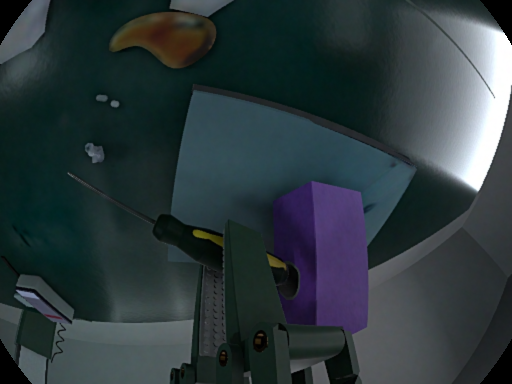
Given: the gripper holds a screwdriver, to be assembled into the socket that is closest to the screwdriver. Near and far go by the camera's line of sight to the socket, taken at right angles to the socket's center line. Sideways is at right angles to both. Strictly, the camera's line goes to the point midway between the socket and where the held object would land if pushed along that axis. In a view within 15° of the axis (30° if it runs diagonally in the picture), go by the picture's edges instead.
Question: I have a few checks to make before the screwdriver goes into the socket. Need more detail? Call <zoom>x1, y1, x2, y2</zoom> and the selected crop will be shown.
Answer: <zoom>140, 160, 350, 370</zoom>
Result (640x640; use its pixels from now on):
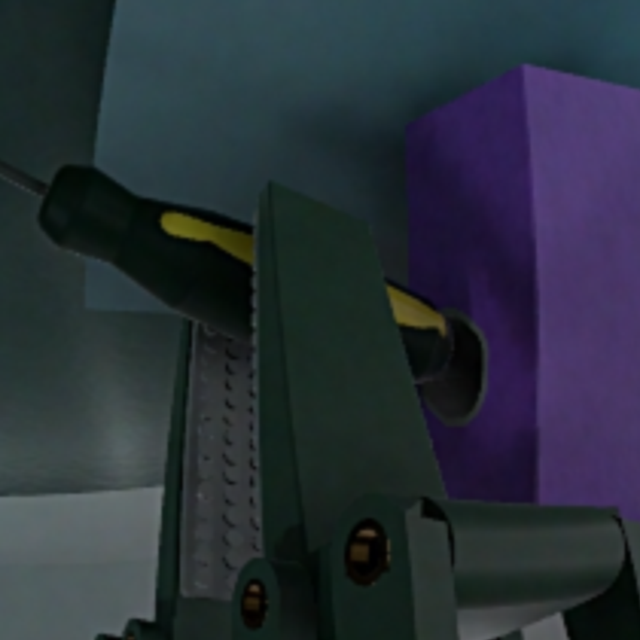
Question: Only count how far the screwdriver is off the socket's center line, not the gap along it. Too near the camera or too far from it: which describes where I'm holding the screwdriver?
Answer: Too near the camera.
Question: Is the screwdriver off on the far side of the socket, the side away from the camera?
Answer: No
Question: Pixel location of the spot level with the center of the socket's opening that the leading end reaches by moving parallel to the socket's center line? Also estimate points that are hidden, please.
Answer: (464, 349)
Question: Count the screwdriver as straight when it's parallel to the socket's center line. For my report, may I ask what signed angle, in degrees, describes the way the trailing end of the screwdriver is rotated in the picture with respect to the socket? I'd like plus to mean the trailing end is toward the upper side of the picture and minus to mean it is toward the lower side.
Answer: +18°
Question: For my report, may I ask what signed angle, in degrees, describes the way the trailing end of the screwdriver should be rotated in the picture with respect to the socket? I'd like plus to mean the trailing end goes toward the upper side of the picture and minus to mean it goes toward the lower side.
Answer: -18°
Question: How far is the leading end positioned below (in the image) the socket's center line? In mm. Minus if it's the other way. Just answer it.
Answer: -4.3
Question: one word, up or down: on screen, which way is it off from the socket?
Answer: up
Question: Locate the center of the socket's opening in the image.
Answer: (450, 367)
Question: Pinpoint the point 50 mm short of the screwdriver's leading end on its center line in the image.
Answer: (248, 282)
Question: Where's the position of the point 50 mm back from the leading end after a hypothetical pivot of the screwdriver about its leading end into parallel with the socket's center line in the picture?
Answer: (227, 359)
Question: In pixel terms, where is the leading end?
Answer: (437, 351)
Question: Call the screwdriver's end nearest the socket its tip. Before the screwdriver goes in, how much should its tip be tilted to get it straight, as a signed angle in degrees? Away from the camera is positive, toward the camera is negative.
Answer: -8°
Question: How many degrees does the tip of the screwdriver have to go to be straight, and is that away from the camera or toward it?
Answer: 8°, toward the camera
